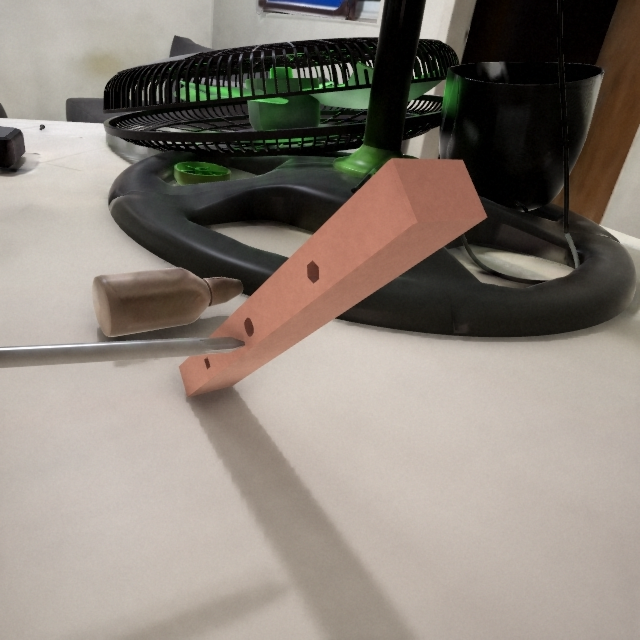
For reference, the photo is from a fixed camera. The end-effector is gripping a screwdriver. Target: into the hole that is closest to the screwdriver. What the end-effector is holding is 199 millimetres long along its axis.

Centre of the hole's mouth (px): (249, 327)
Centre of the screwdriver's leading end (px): (244, 343)
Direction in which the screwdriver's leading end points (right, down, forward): [0.88, -0.03, 0.47]
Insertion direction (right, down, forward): [0.81, -0.16, 0.56]
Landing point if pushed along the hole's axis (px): (248, 343)
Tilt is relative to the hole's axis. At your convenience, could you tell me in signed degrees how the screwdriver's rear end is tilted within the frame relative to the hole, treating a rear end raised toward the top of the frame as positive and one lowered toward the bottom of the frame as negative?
+8°
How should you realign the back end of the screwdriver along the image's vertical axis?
Tilt it down
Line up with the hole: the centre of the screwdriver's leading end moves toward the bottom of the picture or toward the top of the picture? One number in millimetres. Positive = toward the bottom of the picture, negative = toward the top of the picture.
-5
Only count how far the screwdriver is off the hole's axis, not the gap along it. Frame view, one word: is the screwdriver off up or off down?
down
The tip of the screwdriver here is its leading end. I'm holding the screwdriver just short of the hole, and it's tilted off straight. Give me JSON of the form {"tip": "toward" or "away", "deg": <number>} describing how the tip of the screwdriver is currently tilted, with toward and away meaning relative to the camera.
{"tip": "toward", "deg": 6}
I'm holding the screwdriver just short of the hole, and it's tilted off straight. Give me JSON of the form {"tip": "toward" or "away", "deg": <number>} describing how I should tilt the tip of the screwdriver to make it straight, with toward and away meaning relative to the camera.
{"tip": "away", "deg": 6}
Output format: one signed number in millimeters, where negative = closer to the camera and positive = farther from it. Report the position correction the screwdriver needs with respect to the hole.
-3
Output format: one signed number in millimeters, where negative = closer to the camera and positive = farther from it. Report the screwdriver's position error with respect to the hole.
3
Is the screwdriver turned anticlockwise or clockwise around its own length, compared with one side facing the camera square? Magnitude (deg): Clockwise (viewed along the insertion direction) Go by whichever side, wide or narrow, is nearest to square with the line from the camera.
Can't tell exactly from this view: probably between 8° clockwise and 22° anticlockwise. A closer look or another angle would help.
